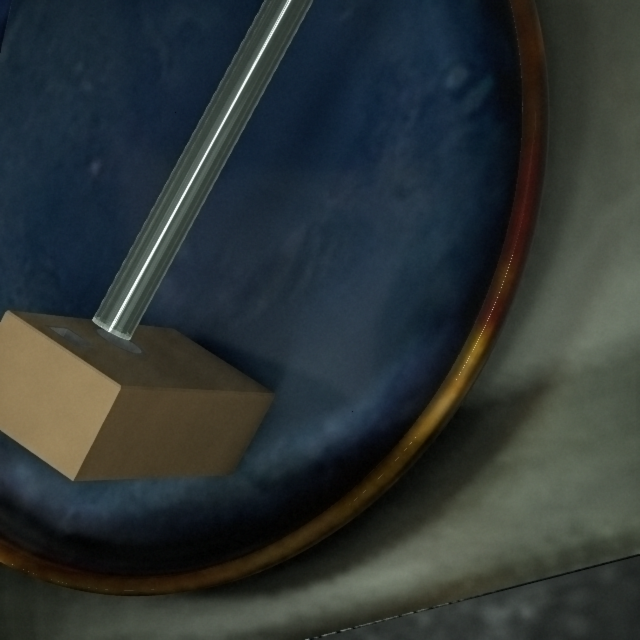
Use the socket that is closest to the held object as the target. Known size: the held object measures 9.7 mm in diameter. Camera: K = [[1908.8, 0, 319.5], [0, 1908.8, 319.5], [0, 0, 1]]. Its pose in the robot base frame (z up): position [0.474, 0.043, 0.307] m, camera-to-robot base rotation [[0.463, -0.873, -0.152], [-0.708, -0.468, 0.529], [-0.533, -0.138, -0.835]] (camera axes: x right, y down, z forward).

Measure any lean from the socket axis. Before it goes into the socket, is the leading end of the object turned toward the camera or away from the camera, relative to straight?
toward
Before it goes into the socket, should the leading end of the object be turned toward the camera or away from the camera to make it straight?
away
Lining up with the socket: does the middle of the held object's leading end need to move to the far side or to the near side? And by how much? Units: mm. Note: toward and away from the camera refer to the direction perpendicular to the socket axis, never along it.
6.0 mm to the far side
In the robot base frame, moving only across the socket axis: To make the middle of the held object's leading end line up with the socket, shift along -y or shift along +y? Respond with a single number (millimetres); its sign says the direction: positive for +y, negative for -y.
1.4
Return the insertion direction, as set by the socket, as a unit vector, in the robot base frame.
[-1.00, 0.00, 0.00]
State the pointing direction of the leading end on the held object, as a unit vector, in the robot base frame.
[-1.00, -0.03, 0.07]
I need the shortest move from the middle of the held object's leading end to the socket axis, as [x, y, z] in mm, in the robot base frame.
[0.0, 1.4, -6.5]
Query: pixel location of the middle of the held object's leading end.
(111, 329)
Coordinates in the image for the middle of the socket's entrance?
(119, 341)
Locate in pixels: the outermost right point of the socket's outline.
(141, 352)
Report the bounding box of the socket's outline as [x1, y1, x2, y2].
[97, 329, 141, 353]
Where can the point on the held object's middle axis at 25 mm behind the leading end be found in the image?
(162, 234)
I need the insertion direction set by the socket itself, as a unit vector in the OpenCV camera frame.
[-0.46, 0.87, 0.15]
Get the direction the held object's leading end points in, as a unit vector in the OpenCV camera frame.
[-0.48, 0.87, 0.08]
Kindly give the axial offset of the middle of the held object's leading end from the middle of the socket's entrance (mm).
2.8
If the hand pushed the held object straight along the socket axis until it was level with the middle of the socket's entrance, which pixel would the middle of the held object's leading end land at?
(105, 340)
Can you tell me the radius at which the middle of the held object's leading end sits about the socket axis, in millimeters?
6.6
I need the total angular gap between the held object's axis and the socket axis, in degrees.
4
